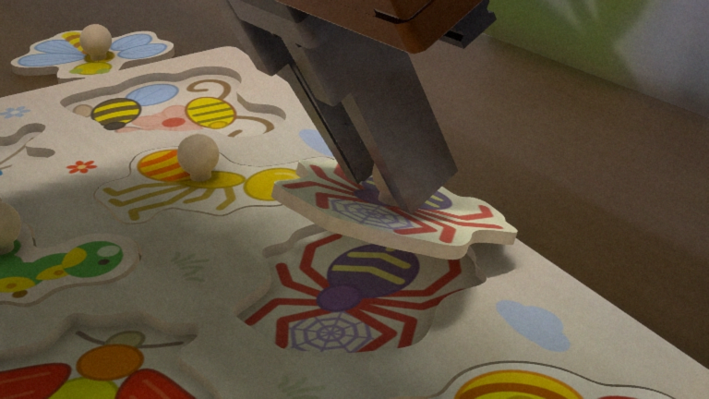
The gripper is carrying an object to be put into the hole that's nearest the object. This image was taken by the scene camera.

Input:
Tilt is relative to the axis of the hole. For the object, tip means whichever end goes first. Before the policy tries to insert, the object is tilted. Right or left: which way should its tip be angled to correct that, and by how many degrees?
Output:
Right, 17 degrees
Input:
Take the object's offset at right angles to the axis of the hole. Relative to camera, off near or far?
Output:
Far
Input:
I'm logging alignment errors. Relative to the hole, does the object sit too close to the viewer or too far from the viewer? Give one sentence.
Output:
It sits too far from the viewer.
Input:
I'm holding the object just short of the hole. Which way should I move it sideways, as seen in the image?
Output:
Left.
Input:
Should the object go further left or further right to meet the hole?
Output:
left
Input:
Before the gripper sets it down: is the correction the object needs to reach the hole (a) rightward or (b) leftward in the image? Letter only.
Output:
b
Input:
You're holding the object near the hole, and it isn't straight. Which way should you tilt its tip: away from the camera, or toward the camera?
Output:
away
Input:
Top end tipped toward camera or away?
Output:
away
